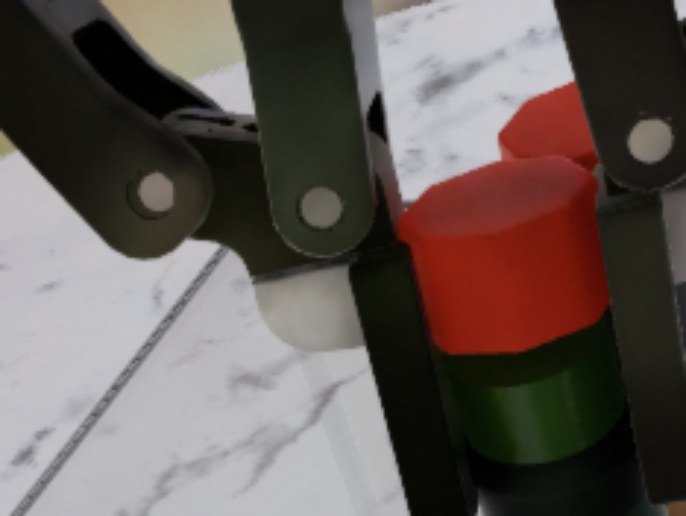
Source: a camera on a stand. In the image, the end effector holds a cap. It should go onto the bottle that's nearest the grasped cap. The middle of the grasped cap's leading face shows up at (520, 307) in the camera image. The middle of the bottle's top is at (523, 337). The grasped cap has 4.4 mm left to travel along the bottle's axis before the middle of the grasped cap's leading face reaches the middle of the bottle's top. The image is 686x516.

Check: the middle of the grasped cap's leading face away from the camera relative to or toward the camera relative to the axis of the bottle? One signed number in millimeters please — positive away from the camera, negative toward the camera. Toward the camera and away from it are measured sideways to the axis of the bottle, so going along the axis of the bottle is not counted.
0

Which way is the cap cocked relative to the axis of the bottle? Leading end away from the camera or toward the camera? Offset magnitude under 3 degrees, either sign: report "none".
Toward

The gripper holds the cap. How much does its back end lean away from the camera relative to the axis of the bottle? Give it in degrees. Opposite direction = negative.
8

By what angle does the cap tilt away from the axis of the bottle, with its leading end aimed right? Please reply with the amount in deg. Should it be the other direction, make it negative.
-2

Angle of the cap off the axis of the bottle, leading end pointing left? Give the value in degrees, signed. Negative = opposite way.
2
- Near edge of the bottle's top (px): (535, 382)
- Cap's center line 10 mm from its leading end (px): (503, 230)
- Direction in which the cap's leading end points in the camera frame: [0.28, 0.82, 0.51]
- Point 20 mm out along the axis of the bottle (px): (485, 195)
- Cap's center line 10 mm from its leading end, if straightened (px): (501, 236)
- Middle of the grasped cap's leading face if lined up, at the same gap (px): (515, 307)
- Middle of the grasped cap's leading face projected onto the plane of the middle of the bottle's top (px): (528, 336)
